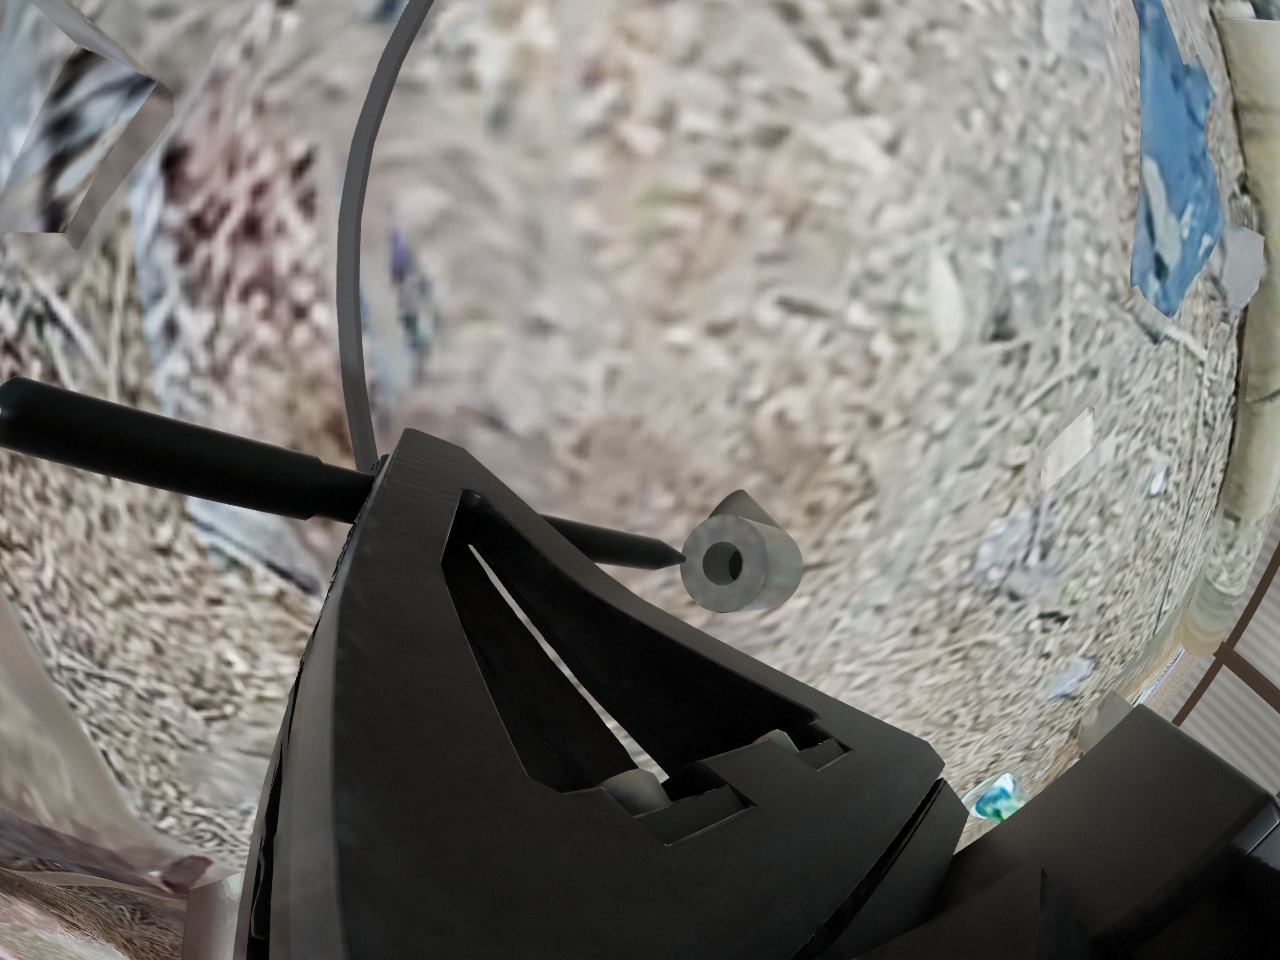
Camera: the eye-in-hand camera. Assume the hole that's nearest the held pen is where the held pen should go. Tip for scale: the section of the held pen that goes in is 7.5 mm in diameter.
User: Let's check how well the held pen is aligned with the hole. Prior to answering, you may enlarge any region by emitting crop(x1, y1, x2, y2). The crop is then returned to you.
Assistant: crop(620, 490, 780, 650)
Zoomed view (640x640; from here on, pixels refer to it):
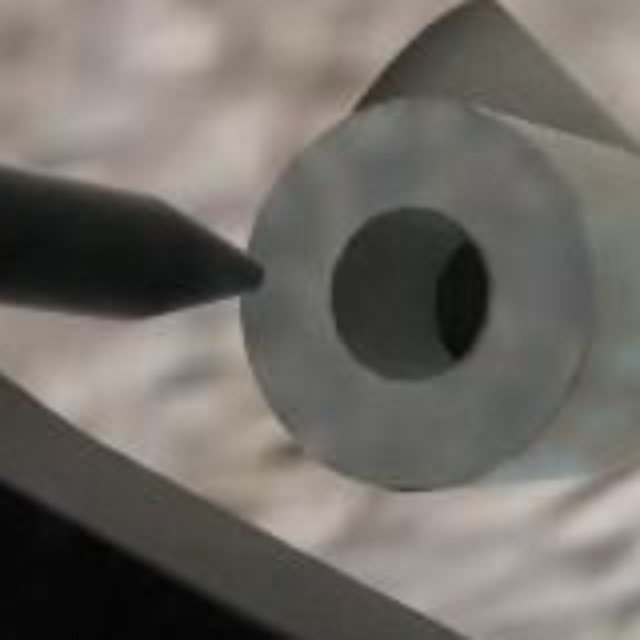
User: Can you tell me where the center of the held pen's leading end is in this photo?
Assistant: (265, 278)
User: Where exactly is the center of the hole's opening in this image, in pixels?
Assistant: (408, 294)
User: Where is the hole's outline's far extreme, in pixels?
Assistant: (330, 285)
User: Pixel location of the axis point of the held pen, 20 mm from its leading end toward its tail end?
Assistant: (64, 245)
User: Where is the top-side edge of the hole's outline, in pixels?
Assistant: (418, 205)
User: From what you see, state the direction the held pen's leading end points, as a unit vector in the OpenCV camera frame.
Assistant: [0.61, 0.20, 0.76]
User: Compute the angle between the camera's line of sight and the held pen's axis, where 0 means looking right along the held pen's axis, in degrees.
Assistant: 34°
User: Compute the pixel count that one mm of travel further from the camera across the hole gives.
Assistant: 13.0
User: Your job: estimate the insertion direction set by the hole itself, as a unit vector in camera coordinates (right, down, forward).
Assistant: [0.55, 0.18, 0.82]
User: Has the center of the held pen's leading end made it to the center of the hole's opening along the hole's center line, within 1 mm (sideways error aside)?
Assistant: no
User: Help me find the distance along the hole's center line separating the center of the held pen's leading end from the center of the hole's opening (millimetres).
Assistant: 20.6 mm
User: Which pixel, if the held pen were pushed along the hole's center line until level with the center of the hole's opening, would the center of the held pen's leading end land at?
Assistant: (408, 293)
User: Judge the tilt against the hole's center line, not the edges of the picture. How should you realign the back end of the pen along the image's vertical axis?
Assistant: Tilt it down
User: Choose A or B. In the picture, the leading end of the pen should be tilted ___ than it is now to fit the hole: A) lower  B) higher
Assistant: B
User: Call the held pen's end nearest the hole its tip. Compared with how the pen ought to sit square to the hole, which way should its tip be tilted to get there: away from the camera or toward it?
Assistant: Away from the camera
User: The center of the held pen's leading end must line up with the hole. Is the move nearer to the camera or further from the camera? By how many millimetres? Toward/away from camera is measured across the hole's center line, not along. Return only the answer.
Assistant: 0.0 mm
